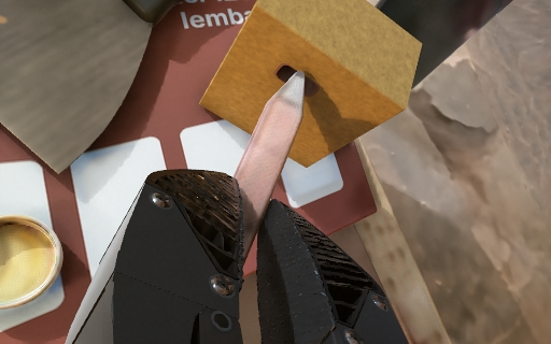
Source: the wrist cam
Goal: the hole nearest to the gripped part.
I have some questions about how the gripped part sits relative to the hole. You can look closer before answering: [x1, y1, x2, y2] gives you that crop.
[190, 0, 380, 190]
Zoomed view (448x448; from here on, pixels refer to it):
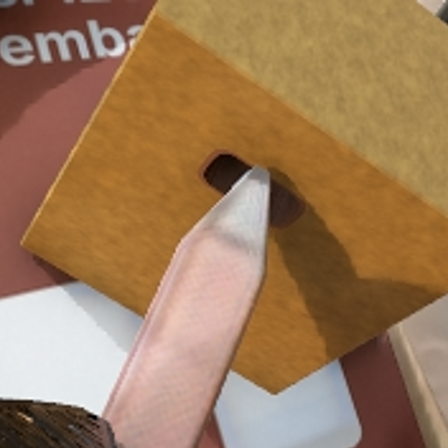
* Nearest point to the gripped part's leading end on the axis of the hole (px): (245, 203)

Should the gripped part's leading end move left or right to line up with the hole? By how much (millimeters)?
0 mm

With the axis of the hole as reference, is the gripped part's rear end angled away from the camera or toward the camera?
Away

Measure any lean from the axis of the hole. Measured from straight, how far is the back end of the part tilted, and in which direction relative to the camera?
6°, away from the camera
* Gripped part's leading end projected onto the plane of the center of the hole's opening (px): (268, 156)
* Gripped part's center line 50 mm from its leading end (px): (162, 400)
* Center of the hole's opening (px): (251, 190)
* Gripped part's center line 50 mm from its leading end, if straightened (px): (166, 387)
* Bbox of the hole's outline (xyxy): [203, 153, 299, 224]

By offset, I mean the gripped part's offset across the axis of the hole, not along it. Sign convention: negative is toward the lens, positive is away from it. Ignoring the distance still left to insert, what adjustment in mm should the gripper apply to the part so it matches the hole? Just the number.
11

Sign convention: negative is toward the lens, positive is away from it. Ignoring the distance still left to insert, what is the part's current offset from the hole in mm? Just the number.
-11

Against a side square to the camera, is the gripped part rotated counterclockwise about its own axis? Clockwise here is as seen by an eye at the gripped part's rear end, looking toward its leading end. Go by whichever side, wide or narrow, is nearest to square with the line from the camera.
No
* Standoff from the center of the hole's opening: 4 mm
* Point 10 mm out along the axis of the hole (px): (235, 227)
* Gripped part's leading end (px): (262, 169)
